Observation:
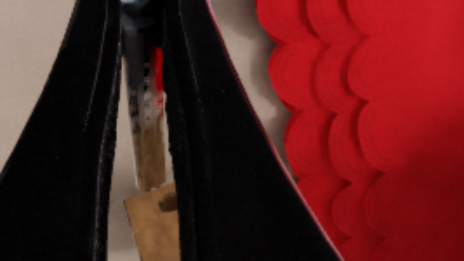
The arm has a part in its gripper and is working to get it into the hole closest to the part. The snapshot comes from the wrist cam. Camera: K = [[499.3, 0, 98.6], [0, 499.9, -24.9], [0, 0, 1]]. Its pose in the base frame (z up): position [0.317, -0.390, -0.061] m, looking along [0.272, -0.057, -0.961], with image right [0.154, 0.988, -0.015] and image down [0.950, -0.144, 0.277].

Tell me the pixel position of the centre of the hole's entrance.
(175, 200)
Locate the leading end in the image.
(151, 184)
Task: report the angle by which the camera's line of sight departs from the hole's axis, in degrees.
22°
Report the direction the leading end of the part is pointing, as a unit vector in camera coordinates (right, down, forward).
[0.09, 0.63, 0.77]
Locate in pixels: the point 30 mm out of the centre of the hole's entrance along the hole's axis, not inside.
(172, 165)
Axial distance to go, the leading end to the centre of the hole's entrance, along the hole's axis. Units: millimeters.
22.3 mm
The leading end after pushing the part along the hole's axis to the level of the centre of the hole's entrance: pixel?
(155, 208)
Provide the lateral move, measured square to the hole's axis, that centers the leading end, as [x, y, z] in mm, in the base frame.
[-1.1, 8.4, -2.1]
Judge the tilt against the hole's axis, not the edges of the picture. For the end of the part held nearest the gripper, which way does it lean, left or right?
right
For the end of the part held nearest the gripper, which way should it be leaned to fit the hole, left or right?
left
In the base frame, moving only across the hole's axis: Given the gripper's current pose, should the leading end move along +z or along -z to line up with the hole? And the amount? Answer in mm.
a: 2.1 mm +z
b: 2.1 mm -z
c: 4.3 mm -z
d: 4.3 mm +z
b
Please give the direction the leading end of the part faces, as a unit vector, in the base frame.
[0.82, -0.04, -0.57]
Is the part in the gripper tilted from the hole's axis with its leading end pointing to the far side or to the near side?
far side
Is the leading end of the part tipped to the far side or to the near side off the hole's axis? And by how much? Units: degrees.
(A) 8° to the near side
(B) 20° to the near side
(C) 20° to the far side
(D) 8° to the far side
D
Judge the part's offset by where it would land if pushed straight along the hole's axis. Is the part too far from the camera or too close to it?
Too close to the camera, by 2.5 mm.
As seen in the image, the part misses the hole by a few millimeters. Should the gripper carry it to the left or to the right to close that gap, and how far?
To the right, 8.4 mm
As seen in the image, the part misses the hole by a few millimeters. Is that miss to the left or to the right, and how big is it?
To the left, 8.4 mm
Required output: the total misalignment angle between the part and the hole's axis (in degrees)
8°
